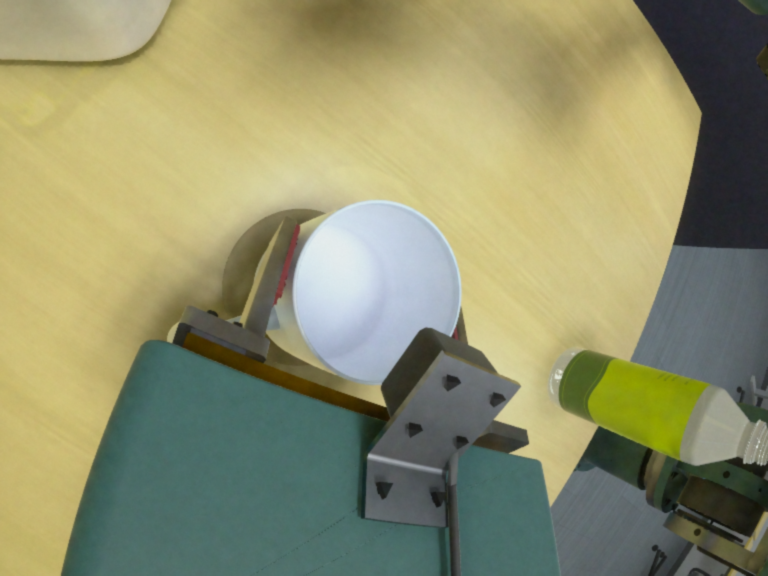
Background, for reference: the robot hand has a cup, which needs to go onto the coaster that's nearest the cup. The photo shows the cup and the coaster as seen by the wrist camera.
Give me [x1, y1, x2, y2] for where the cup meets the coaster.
[100, 120, 480, 500]
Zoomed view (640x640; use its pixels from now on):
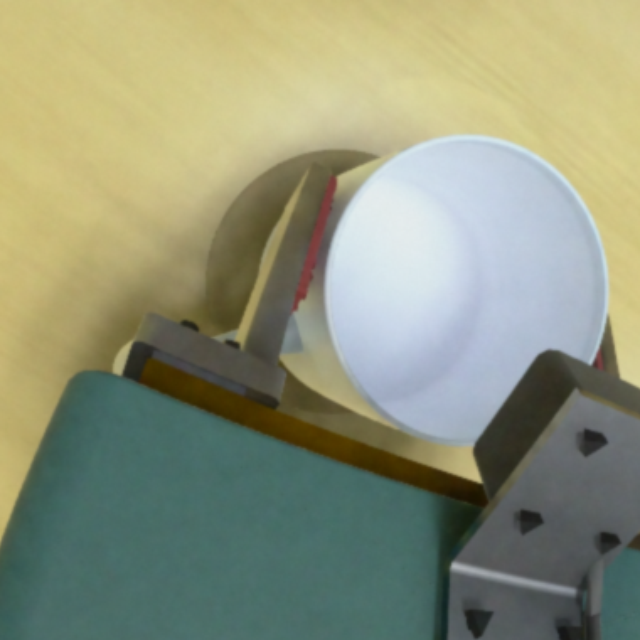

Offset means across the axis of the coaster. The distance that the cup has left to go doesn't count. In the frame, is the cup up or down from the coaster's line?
It's down from the line in the frame.

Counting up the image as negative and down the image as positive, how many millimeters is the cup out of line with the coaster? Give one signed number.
+1.7 mm

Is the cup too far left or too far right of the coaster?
right

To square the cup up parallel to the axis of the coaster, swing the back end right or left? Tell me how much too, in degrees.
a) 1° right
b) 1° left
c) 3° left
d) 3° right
c

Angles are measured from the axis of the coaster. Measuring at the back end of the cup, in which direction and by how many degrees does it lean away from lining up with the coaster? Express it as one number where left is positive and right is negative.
-3°

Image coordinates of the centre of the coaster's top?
[340, 284]

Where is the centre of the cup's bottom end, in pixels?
[373, 289]

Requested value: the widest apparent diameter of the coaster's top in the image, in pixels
266 px

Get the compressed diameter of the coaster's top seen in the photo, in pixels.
258 px

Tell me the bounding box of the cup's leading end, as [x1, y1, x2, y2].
[258, 173, 477, 404]

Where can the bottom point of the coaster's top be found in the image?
[344, 414]

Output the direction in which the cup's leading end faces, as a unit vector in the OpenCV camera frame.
[-0.43, 0.00, 0.90]

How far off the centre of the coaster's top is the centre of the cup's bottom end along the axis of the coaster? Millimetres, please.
Unclear from nearly end-on: probably 0 to 10 mm. A side view would settle it.

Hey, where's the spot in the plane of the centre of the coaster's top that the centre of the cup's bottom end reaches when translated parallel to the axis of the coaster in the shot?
[369, 287]
